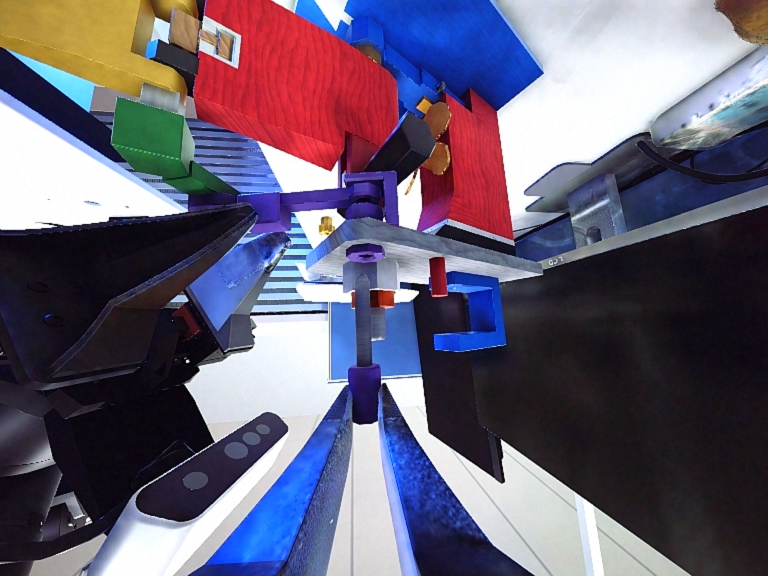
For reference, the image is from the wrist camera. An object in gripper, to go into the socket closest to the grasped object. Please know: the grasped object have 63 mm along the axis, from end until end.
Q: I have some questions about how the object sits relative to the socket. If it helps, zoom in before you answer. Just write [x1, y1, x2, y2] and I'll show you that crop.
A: [290, 200, 420, 330]
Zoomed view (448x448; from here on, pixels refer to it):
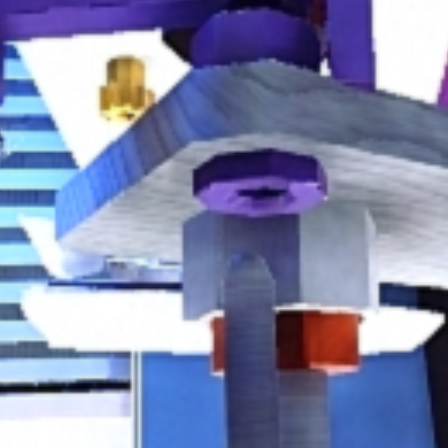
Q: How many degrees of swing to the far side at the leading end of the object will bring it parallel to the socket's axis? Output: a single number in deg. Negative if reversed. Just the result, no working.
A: 0
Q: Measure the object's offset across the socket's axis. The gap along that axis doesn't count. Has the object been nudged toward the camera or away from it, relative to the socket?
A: Toward it
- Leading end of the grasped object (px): [246, 255]
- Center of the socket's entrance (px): [261, 198]
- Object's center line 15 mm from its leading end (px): [250, 365]
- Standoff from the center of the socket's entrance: 9 mm
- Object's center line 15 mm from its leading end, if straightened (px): [249, 365]
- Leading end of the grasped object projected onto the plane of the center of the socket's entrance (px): [245, 189]
